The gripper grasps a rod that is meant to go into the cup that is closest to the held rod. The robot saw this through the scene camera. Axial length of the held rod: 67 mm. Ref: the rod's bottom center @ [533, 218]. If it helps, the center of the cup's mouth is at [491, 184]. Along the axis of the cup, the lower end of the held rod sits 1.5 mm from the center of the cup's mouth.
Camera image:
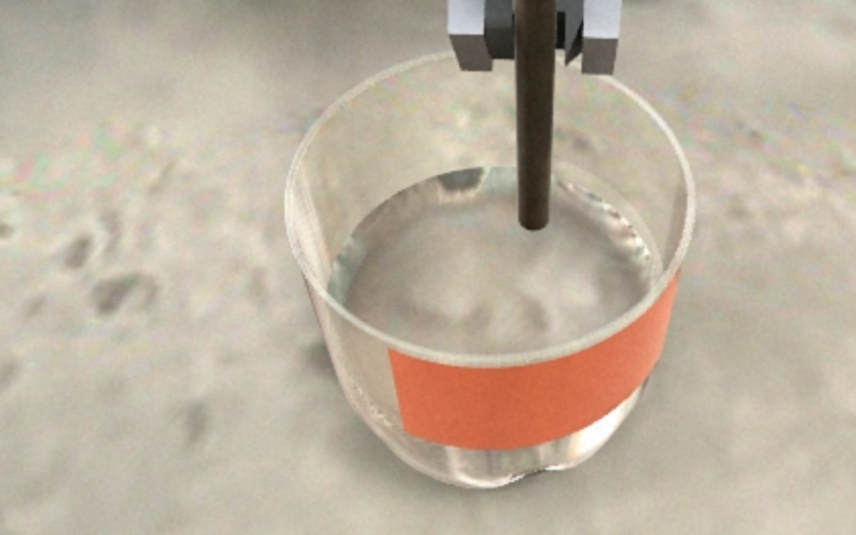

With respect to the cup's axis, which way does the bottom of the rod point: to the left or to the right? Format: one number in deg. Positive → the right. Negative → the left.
+1
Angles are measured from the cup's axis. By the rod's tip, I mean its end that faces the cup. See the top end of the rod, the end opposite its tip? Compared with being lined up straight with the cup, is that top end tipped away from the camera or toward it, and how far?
Toward the camera, 8 degrees.
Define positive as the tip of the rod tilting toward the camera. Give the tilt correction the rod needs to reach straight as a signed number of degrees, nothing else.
8
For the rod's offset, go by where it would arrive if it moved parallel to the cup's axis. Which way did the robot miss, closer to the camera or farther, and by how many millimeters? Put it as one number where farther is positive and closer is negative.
-7.6 mm
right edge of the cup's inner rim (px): [687, 184]
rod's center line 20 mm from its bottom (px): [534, 133]
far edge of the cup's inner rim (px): [493, 50]
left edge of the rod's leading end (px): [517, 218]
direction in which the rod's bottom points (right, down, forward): [-0.01, 0.48, 0.88]
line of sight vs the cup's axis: 41°
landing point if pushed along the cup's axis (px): [533, 225]
